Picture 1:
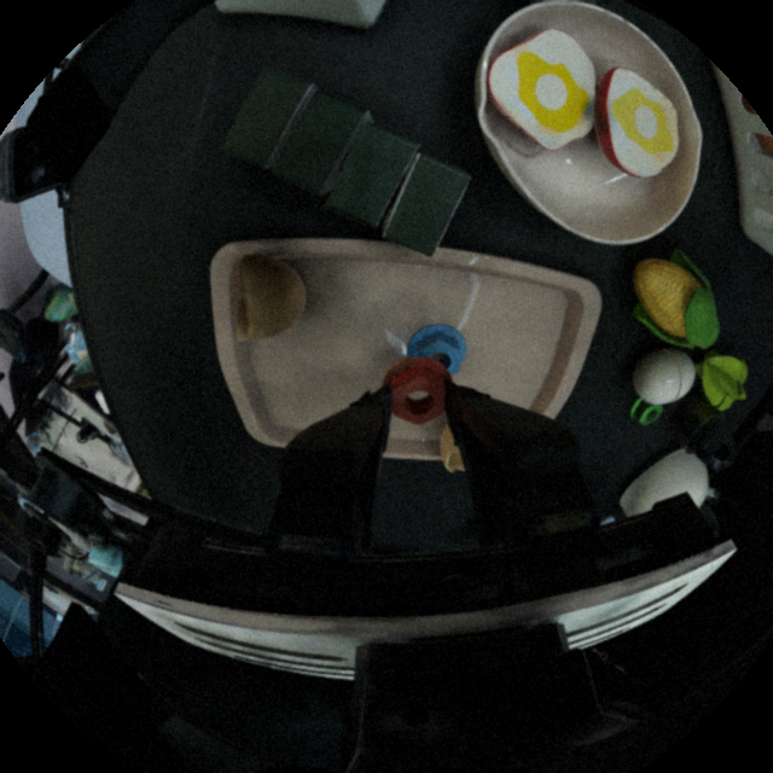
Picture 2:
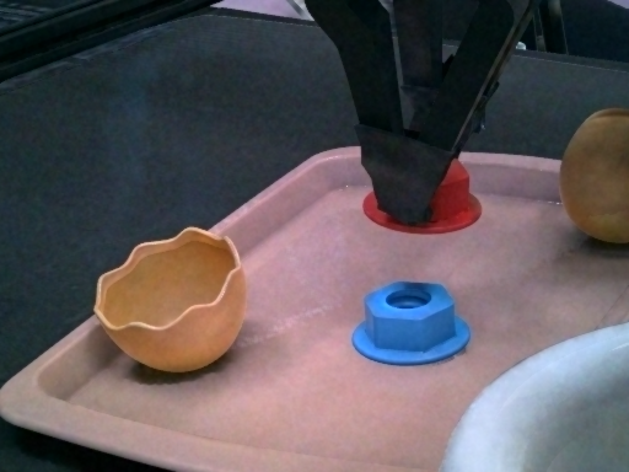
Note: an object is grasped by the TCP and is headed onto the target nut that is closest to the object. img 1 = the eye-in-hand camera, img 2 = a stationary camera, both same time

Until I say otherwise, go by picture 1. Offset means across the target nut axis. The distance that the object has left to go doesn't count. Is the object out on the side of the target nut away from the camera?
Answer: No
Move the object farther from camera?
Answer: Yes
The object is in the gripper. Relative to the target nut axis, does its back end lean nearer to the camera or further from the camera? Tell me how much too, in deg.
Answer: 6° nearer
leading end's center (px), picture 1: (417, 386)
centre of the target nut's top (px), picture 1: (439, 362)
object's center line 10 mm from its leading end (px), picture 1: (418, 398)
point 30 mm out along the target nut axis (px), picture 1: (446, 399)
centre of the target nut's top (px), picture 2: (408, 298)
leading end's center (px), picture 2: (422, 211)
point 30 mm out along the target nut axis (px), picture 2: (402, 201)
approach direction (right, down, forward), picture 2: [0.08, 0.92, 0.39]
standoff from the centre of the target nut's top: 21.8 mm
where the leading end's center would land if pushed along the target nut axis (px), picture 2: (426, 279)
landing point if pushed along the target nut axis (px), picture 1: (414, 361)
